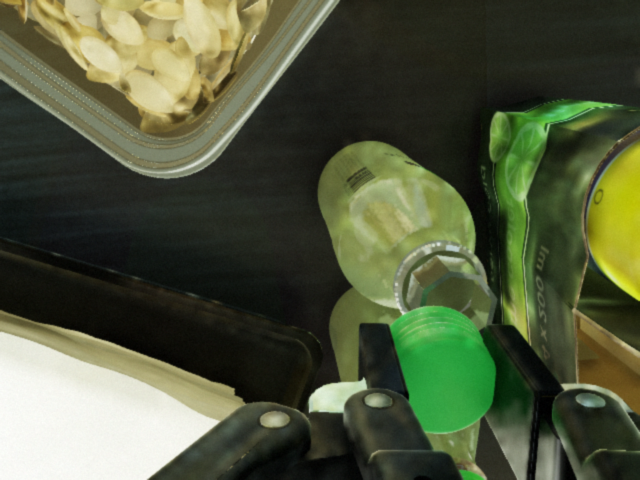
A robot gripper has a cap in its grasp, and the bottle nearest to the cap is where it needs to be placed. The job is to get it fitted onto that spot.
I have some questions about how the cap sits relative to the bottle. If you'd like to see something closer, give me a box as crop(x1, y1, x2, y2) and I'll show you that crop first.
crop(310, 230, 560, 480)
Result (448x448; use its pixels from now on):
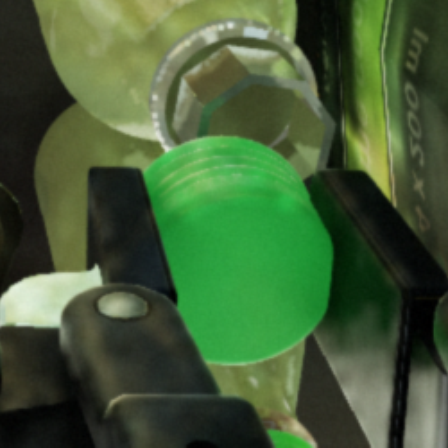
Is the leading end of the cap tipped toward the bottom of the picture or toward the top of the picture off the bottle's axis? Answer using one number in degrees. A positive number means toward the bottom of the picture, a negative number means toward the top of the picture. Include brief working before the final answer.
Leading end at (214, 216)
10 mm back along its center line: (227, 251)
If it were straight, that would be at (231, 247)
The difference has a component of 3.5 px toward the bottom of the picture
At about 7.02 px/mm, that's 3.5 / 7.02 = 0.5 mm
Its tail end leans asin(0.5 / 10) = 3° that way, so its leading end points toward the top of the picture
=> -3
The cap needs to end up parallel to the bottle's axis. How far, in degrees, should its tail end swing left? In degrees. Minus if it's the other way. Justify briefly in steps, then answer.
Leading end at (214, 216)
10 mm back along its center line: (227, 251)
If it were straight, that would be at (231, 247)
The difference has a component of 3.8 px left
At about 7.5 px/mm, that's 3.8 / 7.5 = 0.5 mm
Its tail end leans asin(0.5 / 10) = 3° that way, so its leading end points right
=> -3
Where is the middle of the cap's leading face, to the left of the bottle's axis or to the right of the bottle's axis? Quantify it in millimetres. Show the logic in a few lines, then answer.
Leading end at (214, 216), bottle at (264, 142)
Gap along the axis ≈ 2.5 mm
Pushed straight on, it lands at (210, 209)
Its miss has a component of 50.8 px left
Scale that way ≈ 7.02 px/mm
Offset = 50.8 / 7.02 = 7.2 mm
=> 7.2 mm left
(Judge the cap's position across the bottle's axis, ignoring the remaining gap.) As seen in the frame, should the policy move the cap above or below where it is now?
Above
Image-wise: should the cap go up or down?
Up
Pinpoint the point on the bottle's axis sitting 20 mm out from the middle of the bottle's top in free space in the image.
(306, 198)
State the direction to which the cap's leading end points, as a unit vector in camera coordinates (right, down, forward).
[-0.02, -0.30, 0.95]
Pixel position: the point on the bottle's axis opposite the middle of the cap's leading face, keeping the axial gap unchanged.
(269, 148)
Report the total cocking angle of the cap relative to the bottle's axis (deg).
4
